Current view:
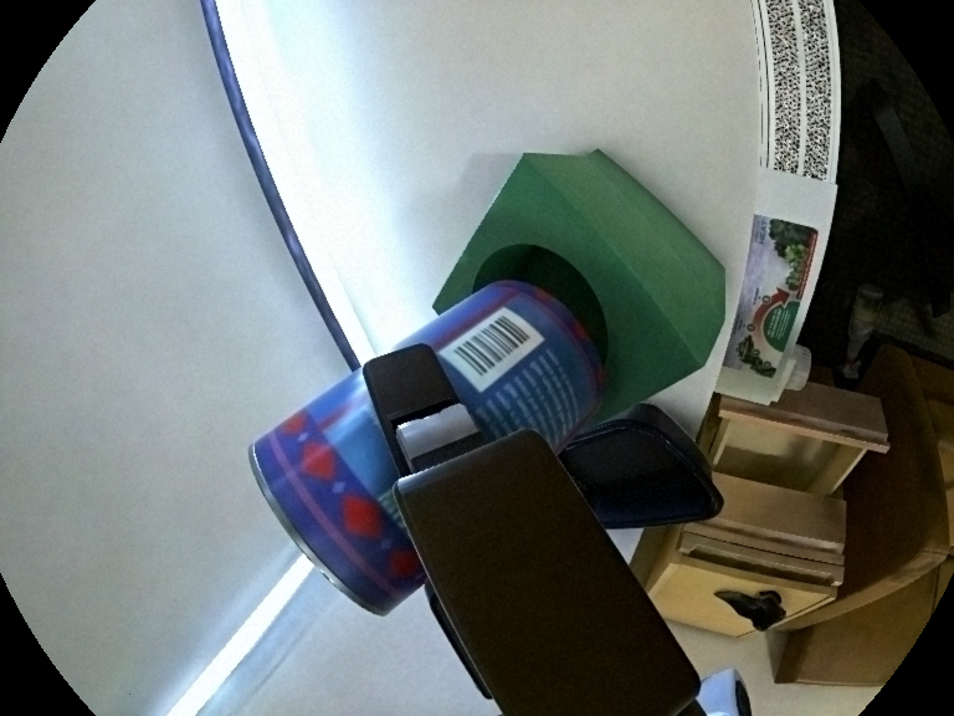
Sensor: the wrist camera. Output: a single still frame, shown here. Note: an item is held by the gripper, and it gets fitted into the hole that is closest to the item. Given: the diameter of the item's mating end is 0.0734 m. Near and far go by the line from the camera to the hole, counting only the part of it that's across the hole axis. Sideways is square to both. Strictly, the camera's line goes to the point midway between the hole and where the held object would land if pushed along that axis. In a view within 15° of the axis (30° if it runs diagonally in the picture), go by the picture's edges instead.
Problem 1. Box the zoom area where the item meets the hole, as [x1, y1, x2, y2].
[220, 110, 720, 610]
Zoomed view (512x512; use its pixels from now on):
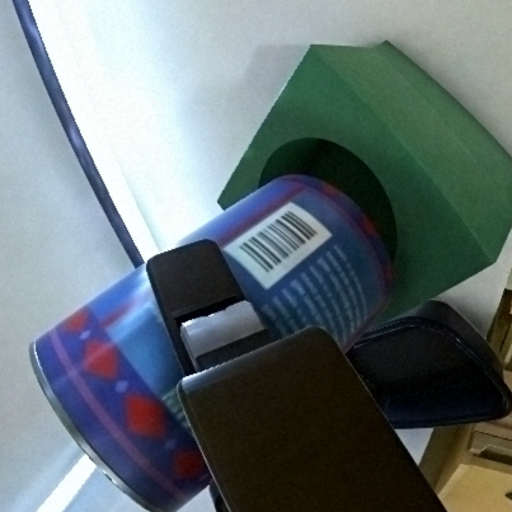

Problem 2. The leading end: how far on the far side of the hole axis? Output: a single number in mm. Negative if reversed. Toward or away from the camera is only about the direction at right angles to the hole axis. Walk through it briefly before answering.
Leading end at (321, 251), hole at (319, 223)
Gap along the axis ≈ 8.0 mm
Pushed straight in, it lands at (332, 244)
Its miss has a component of 0.2 px nearer to the camera
Scale that way ≈ 1.63 px/mm
Offset = 0.2 / 1.63 = 0.1 mm
Answer: -0.1

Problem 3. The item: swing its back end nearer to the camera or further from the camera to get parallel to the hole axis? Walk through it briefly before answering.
If it were straight, the item would be seen about 45° from end-on
It's seen about 55° from end-on
Its back end leans 55 - 45 = 10° further from the camera, so its leading end points nearer to the camera
Answer: nearer

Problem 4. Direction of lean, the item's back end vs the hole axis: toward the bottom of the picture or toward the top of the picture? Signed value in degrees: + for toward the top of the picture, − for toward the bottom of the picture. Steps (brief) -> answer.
Leading end at (321, 251)
50 mm back along its center line: (235, 323)
If it were straight, that would be at (235, 307)
The difference has a component of 14.4 px toward the bottom of the picture
At about 2.77 px/mm, that's 14.4 / 2.77 = 5.2 mm
Its back end leans asin(5.2 / 50) = 6° that way, so its leading end points toward the top of the picture
Answer: -6

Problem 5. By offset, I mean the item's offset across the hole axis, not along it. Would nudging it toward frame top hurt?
No

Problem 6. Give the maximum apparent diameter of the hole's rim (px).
171

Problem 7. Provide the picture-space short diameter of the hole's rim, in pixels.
126

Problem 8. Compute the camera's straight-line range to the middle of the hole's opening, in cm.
16.5 cm

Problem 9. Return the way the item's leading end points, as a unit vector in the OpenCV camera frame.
[0.71, -0.53, 0.46]
